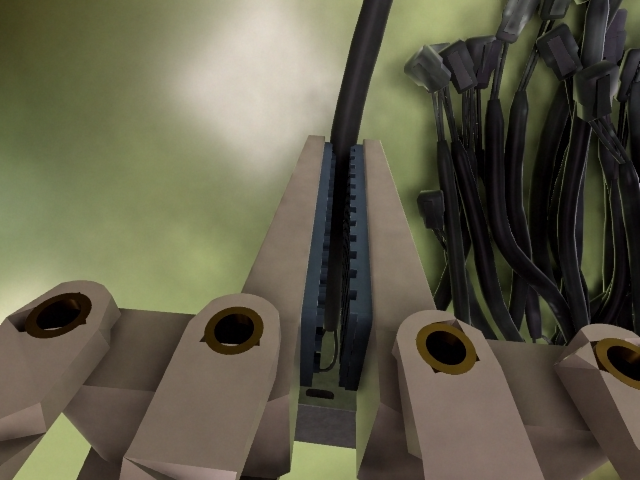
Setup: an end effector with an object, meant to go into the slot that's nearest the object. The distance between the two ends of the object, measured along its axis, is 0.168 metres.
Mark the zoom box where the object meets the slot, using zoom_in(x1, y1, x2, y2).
zoom_in(260, 280, 400, 420)
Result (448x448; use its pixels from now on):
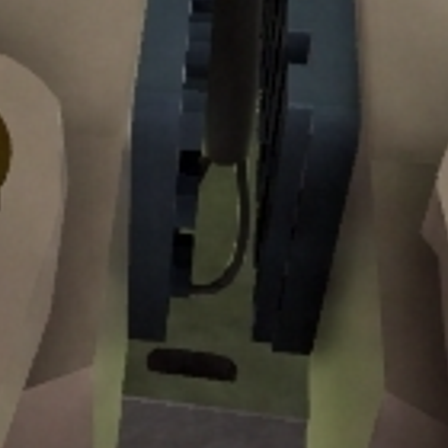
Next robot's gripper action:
Tilt the object's rear end 3 deg further from the camera, pivoting on its leading end. Shift the object 0.8 mm to the right. Then guide it straight in.
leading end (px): [196, 294]
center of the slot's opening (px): [191, 363]
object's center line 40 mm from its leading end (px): [237, 35]
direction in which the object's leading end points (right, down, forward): [-0.10, 0.84, 0.53]
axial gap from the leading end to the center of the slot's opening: 12.3 mm
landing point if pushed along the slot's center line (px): [185, 362]
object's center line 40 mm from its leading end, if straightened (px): [241, 21]
